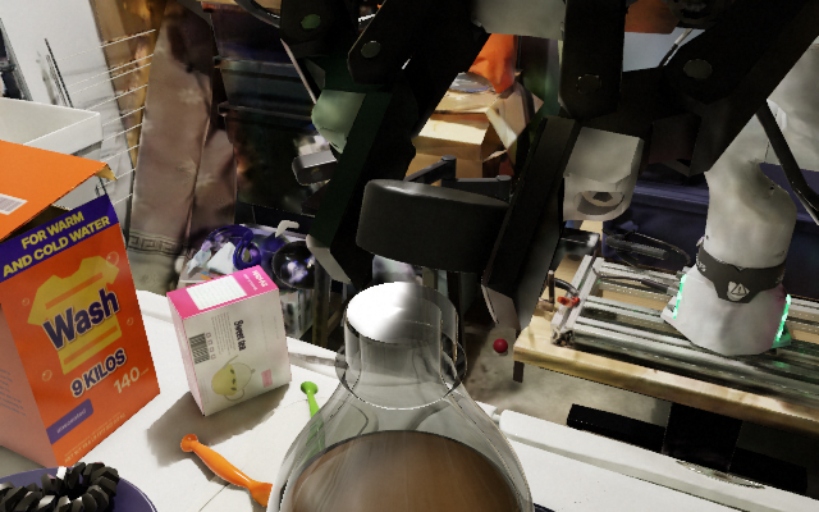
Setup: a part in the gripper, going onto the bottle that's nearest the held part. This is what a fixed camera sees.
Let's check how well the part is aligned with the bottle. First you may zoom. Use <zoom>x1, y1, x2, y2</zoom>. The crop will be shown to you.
<zoom>330, 140, 650, 460</zoom>
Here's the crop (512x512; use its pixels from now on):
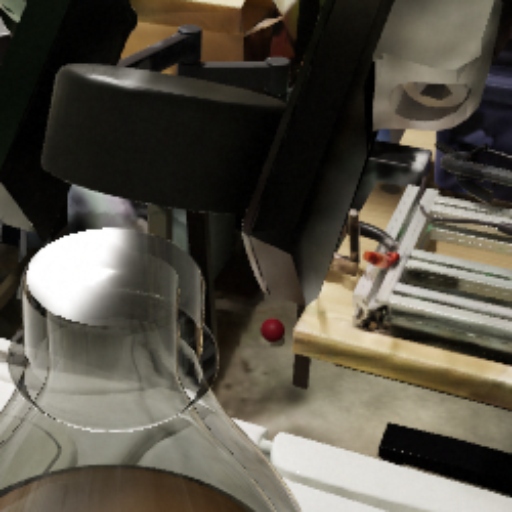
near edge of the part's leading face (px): [168, 208]
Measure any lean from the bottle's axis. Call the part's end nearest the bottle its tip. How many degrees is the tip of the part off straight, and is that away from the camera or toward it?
18°, toward the camera
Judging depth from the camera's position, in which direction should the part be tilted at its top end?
Toward the camera's position
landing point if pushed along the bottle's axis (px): [157, 275]
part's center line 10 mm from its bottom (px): [172, 105]
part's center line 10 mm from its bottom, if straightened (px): [159, 111]
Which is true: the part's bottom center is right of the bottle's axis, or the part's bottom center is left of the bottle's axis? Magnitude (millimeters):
6.1 mm right
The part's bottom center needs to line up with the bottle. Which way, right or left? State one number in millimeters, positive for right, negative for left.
-6.1
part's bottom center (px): [158, 183]
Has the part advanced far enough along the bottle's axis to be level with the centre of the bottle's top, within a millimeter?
no
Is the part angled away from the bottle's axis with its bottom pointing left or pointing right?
left
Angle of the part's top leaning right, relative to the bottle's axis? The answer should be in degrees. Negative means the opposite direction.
10
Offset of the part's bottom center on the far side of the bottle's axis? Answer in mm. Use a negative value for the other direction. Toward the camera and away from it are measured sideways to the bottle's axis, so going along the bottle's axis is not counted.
-0.7
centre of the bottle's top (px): [112, 272]
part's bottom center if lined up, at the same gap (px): [110, 180]
